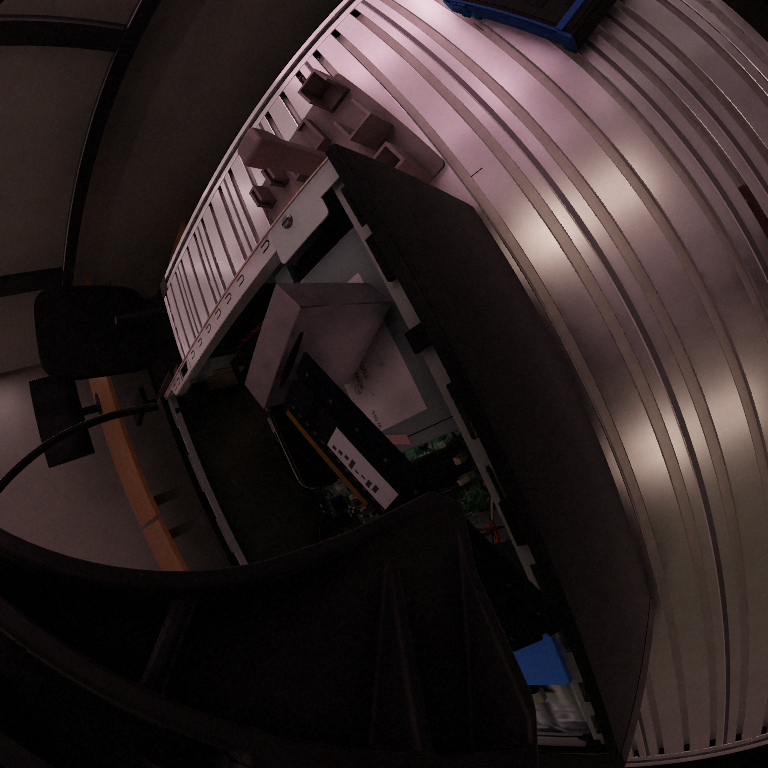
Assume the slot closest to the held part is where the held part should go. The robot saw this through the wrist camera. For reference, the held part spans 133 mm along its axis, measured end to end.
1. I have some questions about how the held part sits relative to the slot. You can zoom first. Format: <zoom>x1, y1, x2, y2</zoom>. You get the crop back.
<zoom>210, 330, 450, 570</zoom>
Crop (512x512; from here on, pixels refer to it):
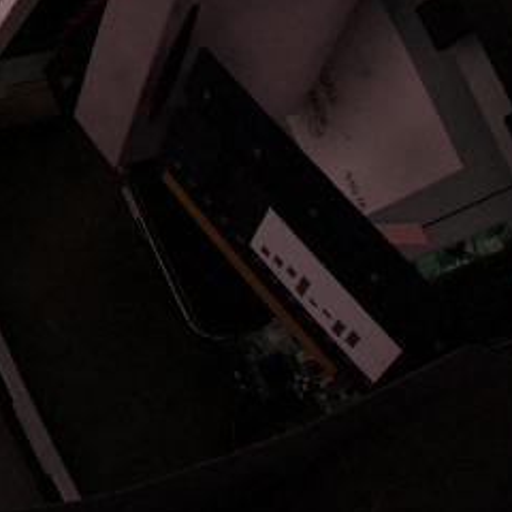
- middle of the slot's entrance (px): [171, 68]
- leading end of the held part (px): [177, 110]
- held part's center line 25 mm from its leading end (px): [259, 204]
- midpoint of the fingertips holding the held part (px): [440, 415]
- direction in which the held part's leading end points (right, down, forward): [-0.67, -0.66, 0.35]
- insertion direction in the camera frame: [-0.67, -0.65, 0.36]
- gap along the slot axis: 10.9 mm
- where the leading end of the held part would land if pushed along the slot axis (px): [145, 73]
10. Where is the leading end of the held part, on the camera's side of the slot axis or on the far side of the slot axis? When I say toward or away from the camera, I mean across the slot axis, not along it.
camera's side
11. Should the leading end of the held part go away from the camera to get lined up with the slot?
yes
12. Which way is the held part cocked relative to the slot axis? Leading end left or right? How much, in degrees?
0°
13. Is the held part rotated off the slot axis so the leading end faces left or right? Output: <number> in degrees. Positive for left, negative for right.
0
